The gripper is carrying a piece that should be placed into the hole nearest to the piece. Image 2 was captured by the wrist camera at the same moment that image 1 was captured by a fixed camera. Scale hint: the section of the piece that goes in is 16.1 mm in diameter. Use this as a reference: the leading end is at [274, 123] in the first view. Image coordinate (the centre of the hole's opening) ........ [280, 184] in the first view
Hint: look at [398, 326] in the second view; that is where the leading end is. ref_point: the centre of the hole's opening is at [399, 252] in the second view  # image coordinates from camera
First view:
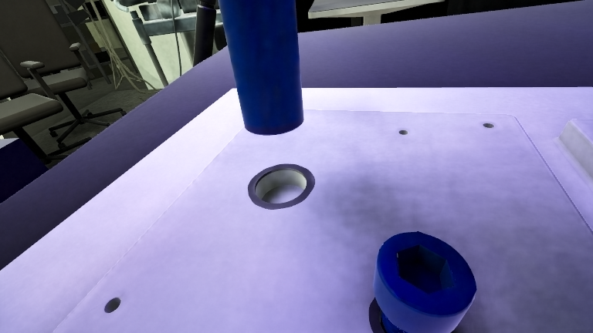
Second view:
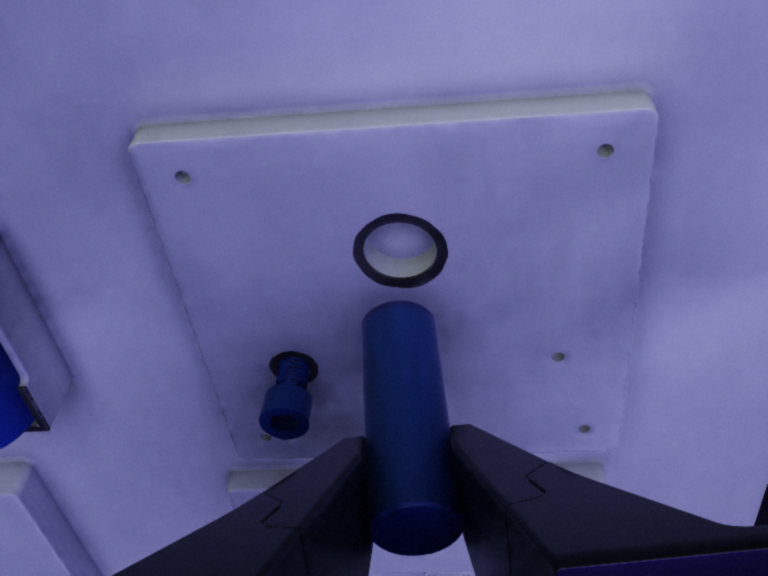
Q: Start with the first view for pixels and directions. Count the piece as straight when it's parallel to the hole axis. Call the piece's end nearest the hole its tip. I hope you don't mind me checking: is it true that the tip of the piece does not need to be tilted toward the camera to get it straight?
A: Yes
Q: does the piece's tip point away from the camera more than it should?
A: no
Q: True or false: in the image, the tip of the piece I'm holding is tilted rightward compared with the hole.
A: False
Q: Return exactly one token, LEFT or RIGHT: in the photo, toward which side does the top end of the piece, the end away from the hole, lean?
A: RIGHT
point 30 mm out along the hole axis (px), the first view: [260, 97]
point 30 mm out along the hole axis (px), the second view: [394, 344]
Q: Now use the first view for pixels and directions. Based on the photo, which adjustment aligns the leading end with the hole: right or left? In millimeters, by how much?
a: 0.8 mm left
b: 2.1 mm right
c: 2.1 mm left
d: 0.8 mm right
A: c
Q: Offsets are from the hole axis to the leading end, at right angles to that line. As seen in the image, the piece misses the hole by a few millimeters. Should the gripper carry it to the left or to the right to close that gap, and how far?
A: To the left, 2.1 mm
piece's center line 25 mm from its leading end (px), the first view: [259, 16]
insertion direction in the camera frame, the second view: [0.05, -0.66, 0.75]
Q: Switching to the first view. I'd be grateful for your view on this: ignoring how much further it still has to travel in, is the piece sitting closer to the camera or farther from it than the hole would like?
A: closer
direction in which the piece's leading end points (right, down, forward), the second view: [-0.05, -0.66, 0.75]
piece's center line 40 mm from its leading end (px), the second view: [411, 484]
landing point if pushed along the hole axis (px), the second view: [402, 259]
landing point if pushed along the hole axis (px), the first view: [287, 184]
